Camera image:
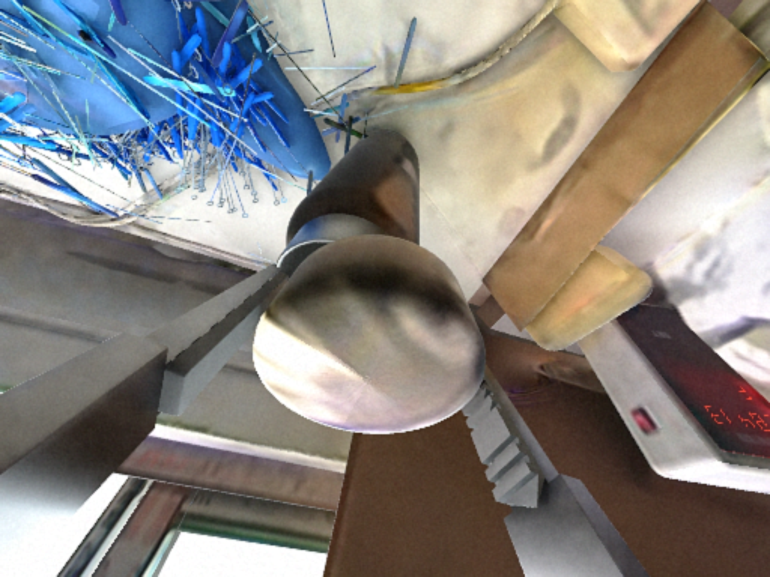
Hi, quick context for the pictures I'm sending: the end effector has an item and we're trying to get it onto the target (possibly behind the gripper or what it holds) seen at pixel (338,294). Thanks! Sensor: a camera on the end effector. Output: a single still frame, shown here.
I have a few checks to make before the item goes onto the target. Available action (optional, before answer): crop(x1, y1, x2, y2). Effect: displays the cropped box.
crop(140, 30, 580, 470)
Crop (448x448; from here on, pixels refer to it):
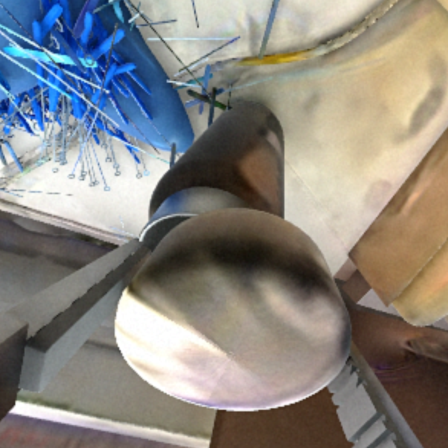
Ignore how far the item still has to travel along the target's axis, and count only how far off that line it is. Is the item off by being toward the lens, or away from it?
Toward the lens, 9.7 mm.
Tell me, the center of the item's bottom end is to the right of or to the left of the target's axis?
Right
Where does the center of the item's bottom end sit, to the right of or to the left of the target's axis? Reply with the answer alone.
Right
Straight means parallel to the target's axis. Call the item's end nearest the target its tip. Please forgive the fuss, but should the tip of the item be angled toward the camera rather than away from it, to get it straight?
Yes
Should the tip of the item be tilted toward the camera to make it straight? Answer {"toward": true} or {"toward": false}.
{"toward": true}
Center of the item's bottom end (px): [239, 293]
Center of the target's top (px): [201, 268]
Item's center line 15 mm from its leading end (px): [235, 323]
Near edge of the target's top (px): [212, 214]
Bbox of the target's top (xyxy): [136, 211, 266, 308]
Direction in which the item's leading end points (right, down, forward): [0.04, -0.54, 0.84]
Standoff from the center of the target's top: 16.5 mm
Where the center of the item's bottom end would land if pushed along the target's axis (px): [244, 264]
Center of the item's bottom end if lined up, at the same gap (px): [191, 297]
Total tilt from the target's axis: 10°
